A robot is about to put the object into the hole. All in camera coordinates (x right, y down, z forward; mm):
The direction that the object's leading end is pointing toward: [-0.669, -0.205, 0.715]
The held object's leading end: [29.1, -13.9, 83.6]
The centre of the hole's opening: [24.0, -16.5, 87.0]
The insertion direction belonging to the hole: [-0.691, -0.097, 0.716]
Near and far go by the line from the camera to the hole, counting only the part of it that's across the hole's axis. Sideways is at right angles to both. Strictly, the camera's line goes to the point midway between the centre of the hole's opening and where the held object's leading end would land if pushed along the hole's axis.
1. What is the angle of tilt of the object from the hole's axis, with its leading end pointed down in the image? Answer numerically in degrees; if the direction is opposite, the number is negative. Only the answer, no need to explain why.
-6

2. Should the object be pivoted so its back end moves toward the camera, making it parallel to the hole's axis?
No

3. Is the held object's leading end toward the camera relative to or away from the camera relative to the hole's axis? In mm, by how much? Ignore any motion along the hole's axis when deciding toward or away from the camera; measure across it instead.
Away, 1 mm

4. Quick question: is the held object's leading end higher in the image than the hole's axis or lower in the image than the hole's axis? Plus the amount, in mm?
Lower, 2 mm
